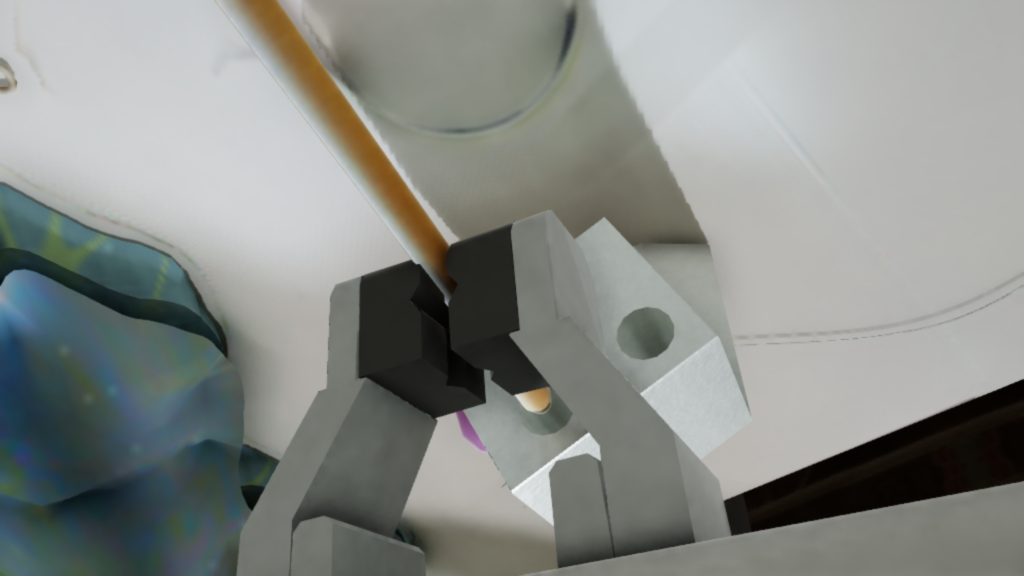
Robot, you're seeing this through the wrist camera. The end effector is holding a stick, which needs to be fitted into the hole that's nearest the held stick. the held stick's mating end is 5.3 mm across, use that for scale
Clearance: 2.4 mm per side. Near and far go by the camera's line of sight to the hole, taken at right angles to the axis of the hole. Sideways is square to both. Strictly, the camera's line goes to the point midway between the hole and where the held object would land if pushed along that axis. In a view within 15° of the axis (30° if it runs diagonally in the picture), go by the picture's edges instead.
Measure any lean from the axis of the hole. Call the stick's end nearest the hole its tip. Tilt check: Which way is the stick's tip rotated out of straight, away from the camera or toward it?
The tip is rotated 10.6° toward the camera.
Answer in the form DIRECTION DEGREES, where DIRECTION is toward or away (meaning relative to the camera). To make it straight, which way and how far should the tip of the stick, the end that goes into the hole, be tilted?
away 10.6
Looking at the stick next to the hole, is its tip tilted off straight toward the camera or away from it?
Its tip is tilted off toward the camera.
